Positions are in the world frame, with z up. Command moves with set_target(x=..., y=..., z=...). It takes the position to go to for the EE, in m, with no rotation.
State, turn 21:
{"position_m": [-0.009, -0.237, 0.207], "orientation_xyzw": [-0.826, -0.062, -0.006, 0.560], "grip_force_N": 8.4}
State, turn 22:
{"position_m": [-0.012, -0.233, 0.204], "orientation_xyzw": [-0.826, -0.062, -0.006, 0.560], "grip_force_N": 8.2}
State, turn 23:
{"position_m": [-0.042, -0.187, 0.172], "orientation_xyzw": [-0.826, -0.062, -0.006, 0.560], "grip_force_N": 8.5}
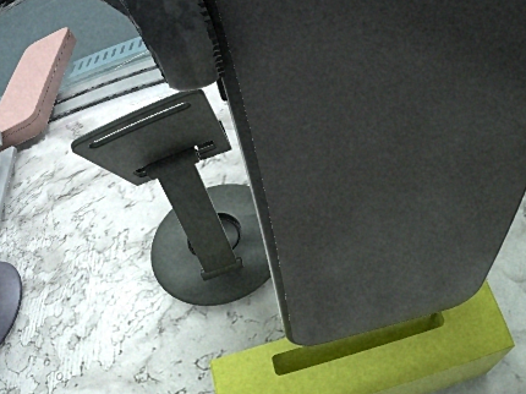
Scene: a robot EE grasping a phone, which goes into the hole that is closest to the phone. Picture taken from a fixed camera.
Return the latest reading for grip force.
8.5 N

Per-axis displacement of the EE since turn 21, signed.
[-0.033, 0.050, -0.035]
